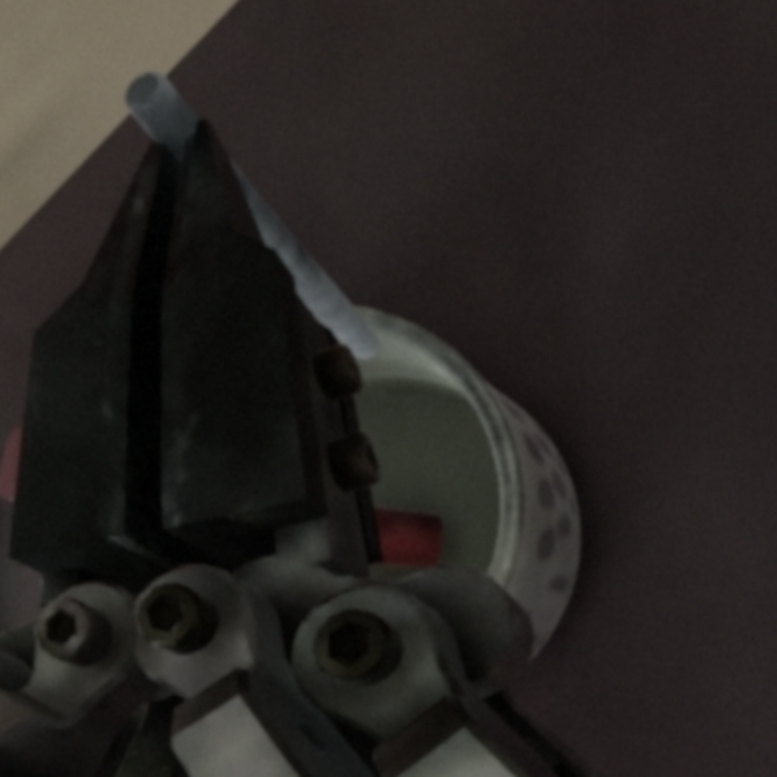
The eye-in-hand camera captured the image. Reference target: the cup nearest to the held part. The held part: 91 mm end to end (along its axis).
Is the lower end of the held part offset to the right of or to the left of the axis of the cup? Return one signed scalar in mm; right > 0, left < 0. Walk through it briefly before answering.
Leading end at (367, 346), cup at (284, 509)
Gap along the axis ≈ 6.5 mm
Pushed straight in, it lands at (376, 355)
Its miss has a component of 97.0 px right
Scale that way ≈ 4.57 px/mm
Offset = 97.0 / 4.57 = 21.2 mm
Answer: 21.2
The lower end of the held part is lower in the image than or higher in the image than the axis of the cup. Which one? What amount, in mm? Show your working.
Leading end at (367, 346), cup at (284, 509)
Gap along the axis ≈ 6.5 mm
Pushed straight in, it lands at (376, 355)
Its miss has a component of 143.6 px toward the top of the picture
Scale that way ≈ 4.41 px/mm
Offset = 143.6 / 4.41 = 32.6 mm
Answer: Higher, 32.6 mm
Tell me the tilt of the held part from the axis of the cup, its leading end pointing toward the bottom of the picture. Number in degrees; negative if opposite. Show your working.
Leading end at (367, 346)
50 mm back along its center line: (271, 240)
If it were straight, that would be at (274, 246)
The difference has a component of 7.5 px toward the top of the picture
At about 5.45 px/mm, that's 7.5 / 5.45 = 1.4 mm
Its tail end leans asin(1.4 / 50) = 2° that way, so its leading end points toward the bottom of the picture
Answer: 2
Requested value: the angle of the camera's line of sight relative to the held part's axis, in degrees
27°
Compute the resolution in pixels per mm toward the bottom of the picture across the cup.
4.5
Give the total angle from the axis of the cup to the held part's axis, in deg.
2°
